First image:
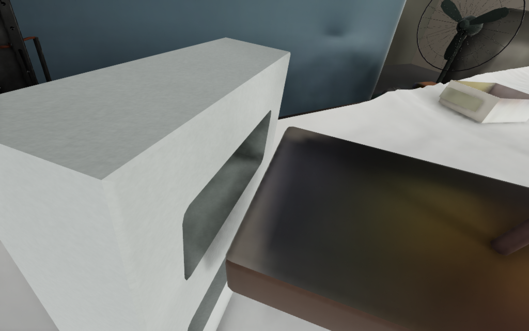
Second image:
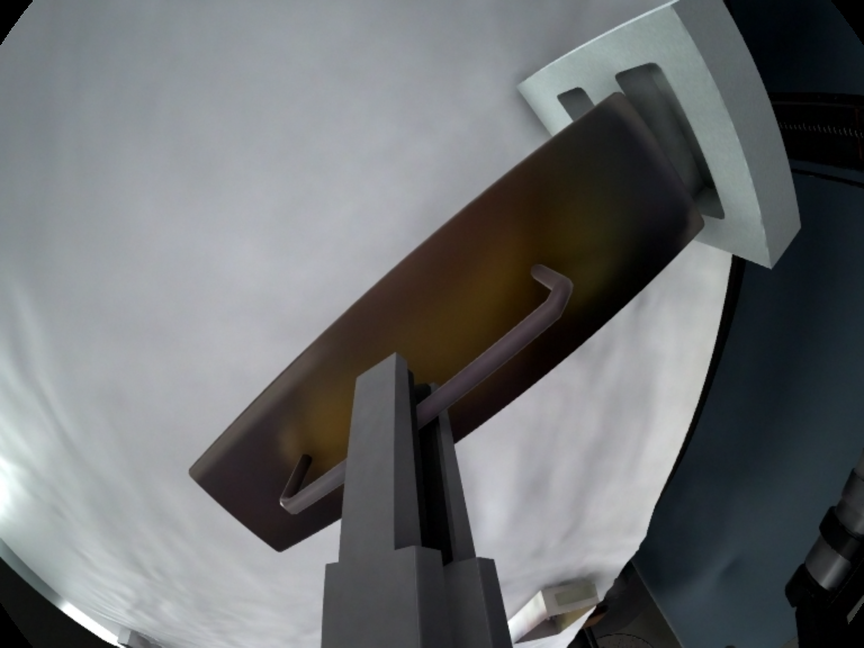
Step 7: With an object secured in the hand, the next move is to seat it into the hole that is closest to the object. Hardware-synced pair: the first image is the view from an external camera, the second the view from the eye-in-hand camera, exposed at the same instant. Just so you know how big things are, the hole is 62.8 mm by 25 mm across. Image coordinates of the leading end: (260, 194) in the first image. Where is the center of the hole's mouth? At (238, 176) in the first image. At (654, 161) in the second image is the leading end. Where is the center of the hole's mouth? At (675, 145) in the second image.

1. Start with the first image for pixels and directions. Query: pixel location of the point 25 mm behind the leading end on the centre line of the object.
(334, 218)
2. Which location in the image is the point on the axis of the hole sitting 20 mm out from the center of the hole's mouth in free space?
(298, 196)
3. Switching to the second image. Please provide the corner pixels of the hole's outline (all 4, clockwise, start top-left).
(612, 74), (656, 60), (726, 220), (682, 210)
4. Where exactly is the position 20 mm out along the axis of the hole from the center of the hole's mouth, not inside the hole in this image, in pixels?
(643, 172)
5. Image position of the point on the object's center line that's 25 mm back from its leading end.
(613, 197)
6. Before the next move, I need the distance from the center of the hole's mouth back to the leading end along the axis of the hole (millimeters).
7.6
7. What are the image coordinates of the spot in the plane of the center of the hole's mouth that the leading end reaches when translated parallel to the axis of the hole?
(666, 151)
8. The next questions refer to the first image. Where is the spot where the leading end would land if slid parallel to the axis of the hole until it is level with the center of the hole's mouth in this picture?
(239, 187)
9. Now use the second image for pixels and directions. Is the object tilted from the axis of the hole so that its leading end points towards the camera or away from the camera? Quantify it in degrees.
1° away
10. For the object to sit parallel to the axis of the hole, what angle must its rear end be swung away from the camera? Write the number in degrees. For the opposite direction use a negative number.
+1
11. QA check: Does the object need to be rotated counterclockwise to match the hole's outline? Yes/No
No
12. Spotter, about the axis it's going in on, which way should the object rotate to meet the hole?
Clockwise
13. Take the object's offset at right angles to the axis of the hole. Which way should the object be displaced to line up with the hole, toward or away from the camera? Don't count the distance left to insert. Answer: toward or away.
toward
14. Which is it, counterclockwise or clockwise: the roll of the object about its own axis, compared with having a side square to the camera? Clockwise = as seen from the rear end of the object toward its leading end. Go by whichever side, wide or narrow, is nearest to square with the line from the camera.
clockwise
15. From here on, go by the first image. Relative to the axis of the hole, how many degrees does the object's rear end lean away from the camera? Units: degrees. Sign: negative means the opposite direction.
-1
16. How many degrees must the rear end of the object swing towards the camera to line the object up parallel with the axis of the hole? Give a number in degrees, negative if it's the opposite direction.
-1
